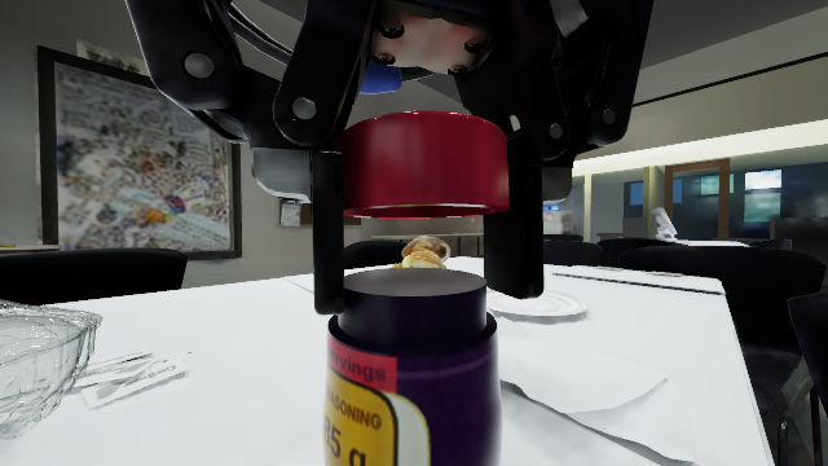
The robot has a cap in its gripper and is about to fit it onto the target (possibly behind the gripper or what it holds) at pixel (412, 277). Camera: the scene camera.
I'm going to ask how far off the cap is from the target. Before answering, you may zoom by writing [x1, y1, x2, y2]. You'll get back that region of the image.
[280, 50, 540, 310]
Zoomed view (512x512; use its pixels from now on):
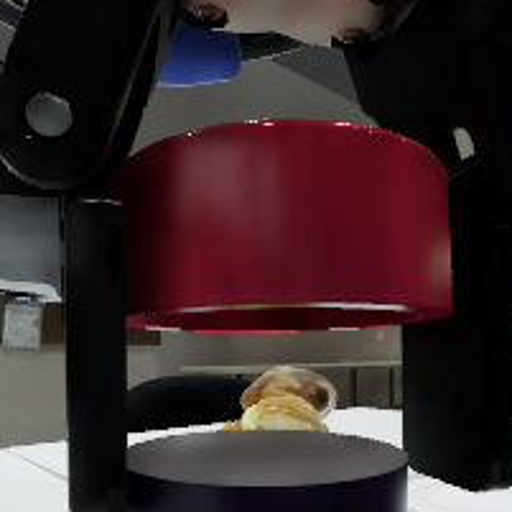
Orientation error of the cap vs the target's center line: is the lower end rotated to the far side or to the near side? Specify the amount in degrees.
Near side, 1 degree
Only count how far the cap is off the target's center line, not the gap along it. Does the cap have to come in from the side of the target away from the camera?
Yes
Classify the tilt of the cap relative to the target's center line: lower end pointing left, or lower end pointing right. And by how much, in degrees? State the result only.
Right, 1 degree
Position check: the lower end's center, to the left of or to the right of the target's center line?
Right
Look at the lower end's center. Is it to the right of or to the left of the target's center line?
Right
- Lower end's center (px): (280, 322)
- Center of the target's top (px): (262, 449)
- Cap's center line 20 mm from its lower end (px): (278, 193)
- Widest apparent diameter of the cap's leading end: 342 px
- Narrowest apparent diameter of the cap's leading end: 28 px
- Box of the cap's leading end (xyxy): [111, 303, 452, 332]
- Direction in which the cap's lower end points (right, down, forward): [0.02, 1.00, -0.01]
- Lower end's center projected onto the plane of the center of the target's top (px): (280, 445)
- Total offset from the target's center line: 4.7 mm
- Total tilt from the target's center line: 2 degrees
